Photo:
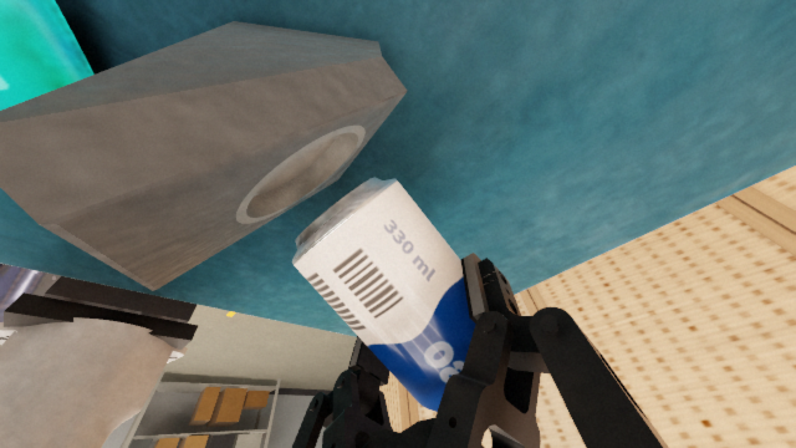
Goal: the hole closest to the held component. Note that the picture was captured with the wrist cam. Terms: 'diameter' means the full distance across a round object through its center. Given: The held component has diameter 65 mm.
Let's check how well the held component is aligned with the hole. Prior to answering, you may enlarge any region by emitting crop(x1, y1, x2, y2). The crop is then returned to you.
crop(140, 40, 530, 430)
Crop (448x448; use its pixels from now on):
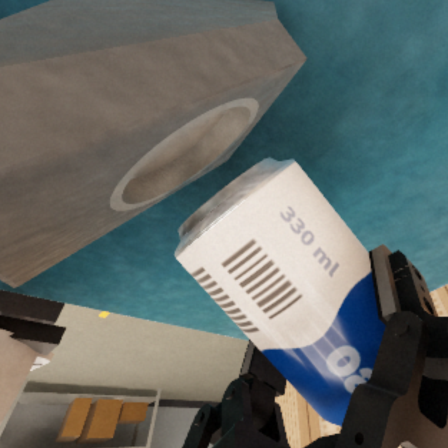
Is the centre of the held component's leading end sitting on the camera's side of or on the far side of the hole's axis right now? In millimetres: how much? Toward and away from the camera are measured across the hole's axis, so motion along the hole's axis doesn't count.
Can't tell exactly from this view: somewhere between 10 mm to the camera's side and 1 mm to the far side. I'd look again from closer, or from another side.
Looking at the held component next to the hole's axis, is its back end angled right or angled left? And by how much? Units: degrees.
0°
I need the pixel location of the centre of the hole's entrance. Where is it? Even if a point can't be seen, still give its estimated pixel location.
(192, 157)
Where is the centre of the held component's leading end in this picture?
(225, 193)
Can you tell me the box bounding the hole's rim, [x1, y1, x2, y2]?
[122, 106, 250, 203]
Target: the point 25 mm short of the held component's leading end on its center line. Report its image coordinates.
(262, 236)
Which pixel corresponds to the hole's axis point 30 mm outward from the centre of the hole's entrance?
(236, 209)
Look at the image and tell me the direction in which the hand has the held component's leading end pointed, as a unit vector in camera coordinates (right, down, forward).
[-0.63, -0.77, -0.12]
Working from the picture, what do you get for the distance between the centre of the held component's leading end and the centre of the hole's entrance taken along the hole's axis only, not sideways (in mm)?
22
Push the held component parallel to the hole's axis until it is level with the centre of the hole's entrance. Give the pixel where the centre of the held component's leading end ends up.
(192, 153)
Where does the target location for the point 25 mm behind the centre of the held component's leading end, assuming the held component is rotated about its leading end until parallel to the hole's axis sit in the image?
(262, 236)
